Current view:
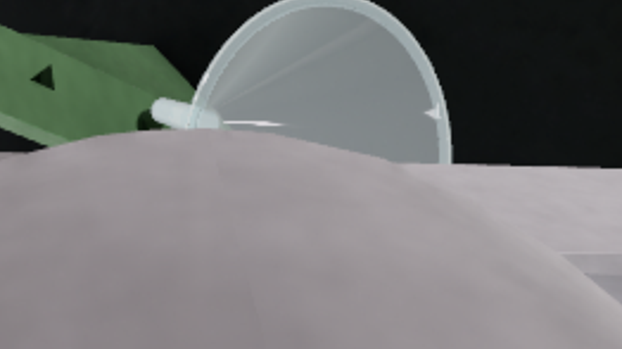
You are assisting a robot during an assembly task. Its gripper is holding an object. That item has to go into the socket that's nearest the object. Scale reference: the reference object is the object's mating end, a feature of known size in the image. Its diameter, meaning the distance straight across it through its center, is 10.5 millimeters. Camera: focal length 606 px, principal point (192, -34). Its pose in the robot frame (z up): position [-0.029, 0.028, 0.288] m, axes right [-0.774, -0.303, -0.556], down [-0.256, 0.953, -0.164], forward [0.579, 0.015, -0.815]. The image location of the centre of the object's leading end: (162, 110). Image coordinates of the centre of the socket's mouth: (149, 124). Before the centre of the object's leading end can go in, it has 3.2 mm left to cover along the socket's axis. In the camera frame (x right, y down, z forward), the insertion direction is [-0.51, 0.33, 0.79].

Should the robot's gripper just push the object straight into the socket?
No. Swing the object's back end 14° toward the top of the picture and 7° to the far side, pivoting on its leading end. Shift the object 4.2 mm toward the bottom of the picture and 5.6 mm to the near side. Then guide it straight in.
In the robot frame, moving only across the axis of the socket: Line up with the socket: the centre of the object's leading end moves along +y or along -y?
+y
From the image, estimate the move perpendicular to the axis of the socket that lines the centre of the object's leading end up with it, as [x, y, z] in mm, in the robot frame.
[-0.9, 5.3, 4.5]
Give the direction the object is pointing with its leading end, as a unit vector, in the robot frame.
[0.85, 0.23, -0.48]
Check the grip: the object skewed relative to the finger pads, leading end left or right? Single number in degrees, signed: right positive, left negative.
-28
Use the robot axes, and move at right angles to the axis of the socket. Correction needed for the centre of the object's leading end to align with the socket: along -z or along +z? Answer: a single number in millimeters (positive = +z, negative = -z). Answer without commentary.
4.5
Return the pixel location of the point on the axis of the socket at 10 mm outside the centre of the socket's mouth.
(161, 121)
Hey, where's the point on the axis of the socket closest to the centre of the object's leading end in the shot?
(153, 123)
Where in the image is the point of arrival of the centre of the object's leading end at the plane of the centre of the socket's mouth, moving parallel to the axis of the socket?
(158, 111)
